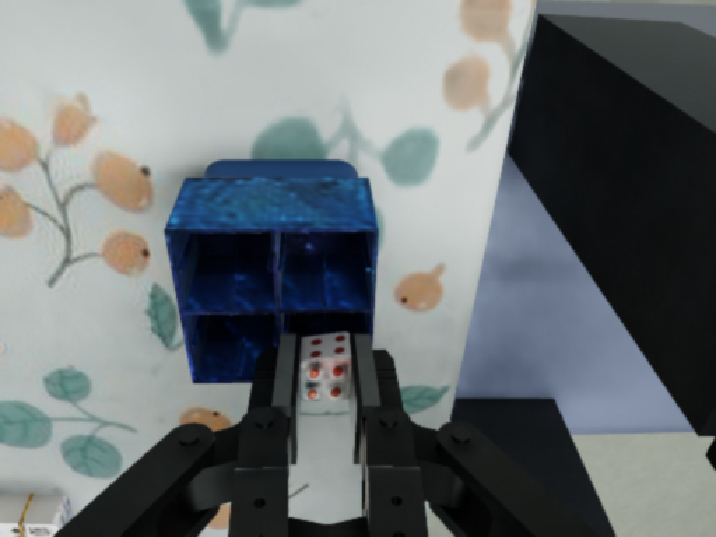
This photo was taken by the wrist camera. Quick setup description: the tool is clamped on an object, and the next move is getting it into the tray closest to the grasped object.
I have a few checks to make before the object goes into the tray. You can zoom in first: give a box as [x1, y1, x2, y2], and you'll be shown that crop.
[230, 260, 380, 410]
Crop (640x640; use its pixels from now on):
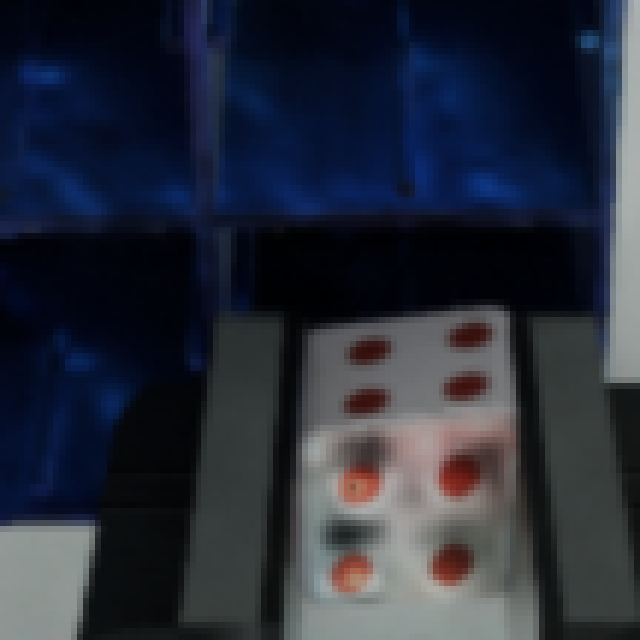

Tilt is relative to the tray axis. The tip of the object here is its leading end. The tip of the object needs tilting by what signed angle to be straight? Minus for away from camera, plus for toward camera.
+9°

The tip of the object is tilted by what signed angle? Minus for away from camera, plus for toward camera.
-9°

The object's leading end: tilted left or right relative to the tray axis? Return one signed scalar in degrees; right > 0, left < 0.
0

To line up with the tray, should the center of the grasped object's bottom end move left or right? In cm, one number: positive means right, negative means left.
0.01
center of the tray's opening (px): x=407, y=373
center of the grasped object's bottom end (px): x=406, y=393
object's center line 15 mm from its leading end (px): x=409, y=505
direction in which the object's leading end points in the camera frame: [-0.06, -0.42, 0.91]
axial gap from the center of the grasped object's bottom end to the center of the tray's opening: 0.26 cm
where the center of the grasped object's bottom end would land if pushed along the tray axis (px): x=405, y=372
